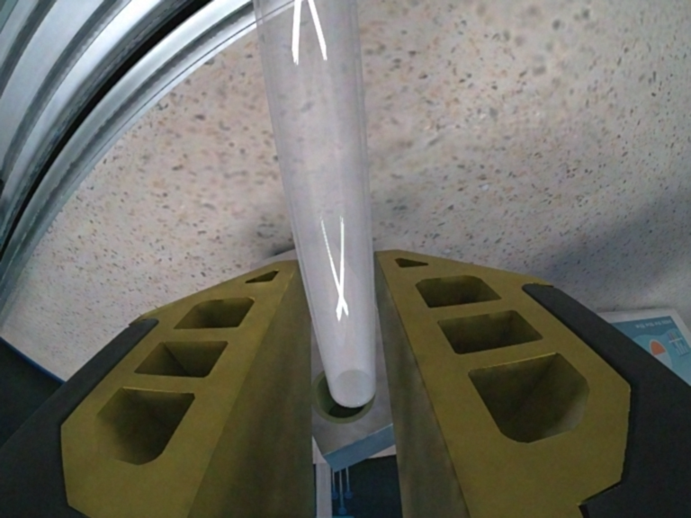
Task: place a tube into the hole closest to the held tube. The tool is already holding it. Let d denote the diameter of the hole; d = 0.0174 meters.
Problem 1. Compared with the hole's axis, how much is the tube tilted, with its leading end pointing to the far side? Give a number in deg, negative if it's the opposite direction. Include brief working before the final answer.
Leading end at (353, 387)
50 mm back along its center line: (336, 260)
If it were straight, that would be at (343, 283)
The difference has a component of 25.5 px to the far side
At about 3.88 px/mm, that's 25.5 / 3.88 = 6.6 mm
Its rear end leans asin(6.6 / 50) = 8° that way, so its leading end points to the near side
=> -8
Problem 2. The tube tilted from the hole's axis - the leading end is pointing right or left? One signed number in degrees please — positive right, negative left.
1
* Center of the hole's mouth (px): (342, 393)
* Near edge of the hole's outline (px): (345, 417)
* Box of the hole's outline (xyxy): [315, 369, 369, 418]
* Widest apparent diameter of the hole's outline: 54 px
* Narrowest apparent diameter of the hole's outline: 48 px
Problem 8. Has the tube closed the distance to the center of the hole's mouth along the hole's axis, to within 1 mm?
No
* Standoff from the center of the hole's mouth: 5.0 mm
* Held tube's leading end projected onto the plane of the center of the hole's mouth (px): (353, 392)
